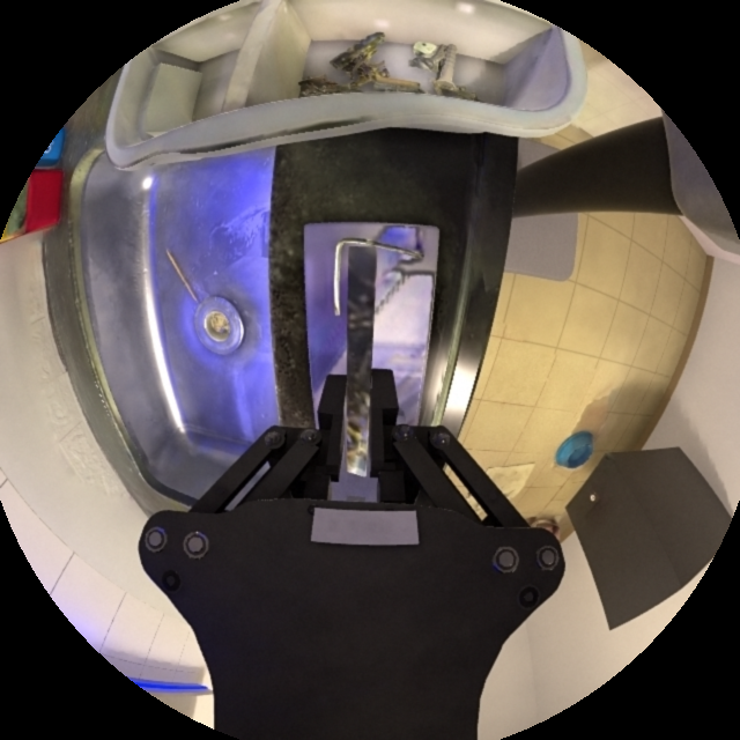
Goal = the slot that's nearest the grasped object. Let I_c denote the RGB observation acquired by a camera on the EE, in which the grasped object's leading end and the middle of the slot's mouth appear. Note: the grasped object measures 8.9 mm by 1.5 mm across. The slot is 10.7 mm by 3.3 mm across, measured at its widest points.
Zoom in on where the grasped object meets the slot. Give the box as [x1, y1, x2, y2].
[310, 390, 460, 540]
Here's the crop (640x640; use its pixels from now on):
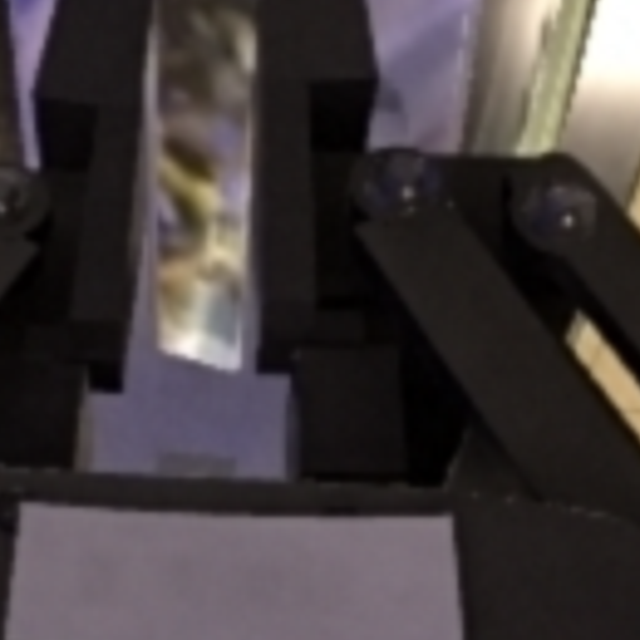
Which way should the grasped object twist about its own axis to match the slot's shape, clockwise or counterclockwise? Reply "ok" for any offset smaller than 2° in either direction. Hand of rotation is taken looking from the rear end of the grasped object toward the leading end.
Counterclockwise
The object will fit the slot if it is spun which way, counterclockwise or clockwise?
counterclockwise
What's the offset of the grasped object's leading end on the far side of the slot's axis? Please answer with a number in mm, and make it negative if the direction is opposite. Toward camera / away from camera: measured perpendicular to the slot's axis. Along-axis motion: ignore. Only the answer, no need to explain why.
-6
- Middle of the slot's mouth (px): (193, 464)
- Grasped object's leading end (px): (199, 357)
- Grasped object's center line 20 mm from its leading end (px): (201, 220)
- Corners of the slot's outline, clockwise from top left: (153, 449), (237, 457), (234, 478), (149, 470)
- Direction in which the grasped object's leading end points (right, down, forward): [-0.04, 0.89, 0.46]
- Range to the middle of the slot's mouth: 15.1 cm
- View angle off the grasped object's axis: 41°
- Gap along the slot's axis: 28 mm
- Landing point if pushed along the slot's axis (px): (206, 502)
